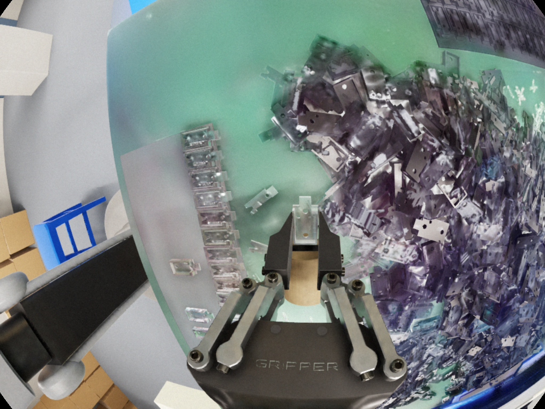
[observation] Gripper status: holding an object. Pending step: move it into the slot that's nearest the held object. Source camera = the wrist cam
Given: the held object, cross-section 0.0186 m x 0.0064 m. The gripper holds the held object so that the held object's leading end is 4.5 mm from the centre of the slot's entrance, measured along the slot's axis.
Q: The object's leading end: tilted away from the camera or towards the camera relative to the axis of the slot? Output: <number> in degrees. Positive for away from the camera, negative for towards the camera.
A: 10

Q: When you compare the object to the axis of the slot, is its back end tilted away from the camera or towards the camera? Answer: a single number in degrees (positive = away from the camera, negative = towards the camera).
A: -10

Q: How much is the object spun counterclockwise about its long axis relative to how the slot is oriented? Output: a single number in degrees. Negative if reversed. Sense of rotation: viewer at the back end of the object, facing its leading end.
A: 0

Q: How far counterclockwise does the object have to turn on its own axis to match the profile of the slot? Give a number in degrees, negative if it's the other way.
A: 0

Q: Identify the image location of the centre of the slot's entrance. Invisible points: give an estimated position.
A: [305, 248]

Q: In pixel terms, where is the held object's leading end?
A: [305, 242]

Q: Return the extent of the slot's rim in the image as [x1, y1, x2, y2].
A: [291, 245, 320, 250]

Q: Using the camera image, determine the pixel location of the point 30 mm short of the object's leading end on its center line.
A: [305, 207]

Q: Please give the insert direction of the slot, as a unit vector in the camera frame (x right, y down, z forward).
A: [0.07, 0.97, 0.23]

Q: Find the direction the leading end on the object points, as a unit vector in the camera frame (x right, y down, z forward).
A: [0.08, 0.91, 0.41]

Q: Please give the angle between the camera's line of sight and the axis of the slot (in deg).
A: 65°

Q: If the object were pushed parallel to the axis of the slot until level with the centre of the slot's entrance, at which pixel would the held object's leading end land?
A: [305, 247]

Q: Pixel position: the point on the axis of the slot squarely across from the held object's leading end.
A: [305, 242]
